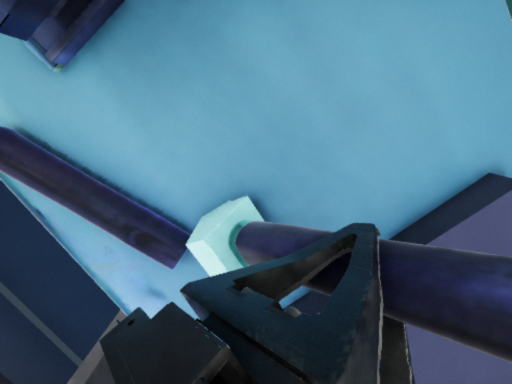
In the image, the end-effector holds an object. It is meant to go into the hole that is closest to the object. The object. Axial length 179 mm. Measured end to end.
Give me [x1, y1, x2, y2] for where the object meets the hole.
[220, 120, 430, 330]
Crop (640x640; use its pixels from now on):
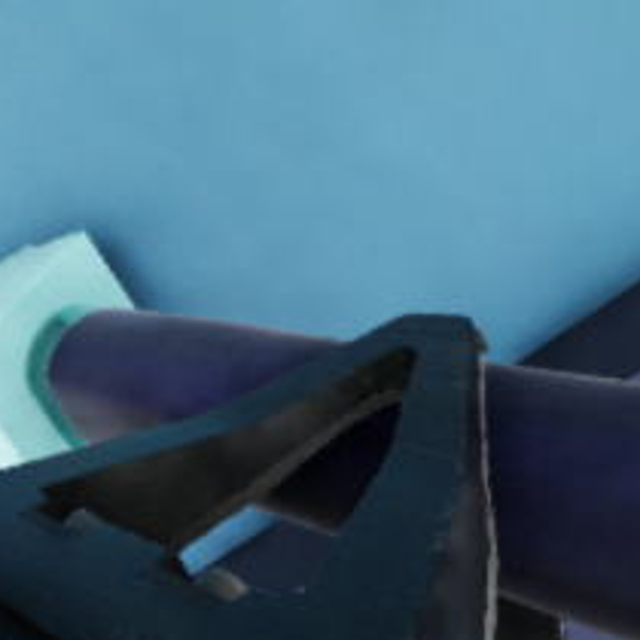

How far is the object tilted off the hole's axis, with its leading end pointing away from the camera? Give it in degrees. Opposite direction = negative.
9

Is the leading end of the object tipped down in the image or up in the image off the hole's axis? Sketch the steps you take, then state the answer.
Leading end at [102, 375]
50 mm back along its center line: [252, 413]
If it were straight, that would be at [270, 343]
The difference has a component of 65.2 px down in the image
At about 5.19 px/mm, that's 65.2 / 5.19 = 12.6 mm
Its back end leans asin(12.6 / 50) = 15° that way, so its leading end points up in the image
Answer: Up

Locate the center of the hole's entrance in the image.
[86, 379]

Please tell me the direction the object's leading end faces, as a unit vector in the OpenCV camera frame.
[-0.59, 0.01, 0.81]

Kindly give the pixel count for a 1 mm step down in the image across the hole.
4.1

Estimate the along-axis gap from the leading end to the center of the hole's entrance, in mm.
5.8

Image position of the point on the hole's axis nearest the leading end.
[102, 376]

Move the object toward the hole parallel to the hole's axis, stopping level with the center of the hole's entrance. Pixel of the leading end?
[86, 379]
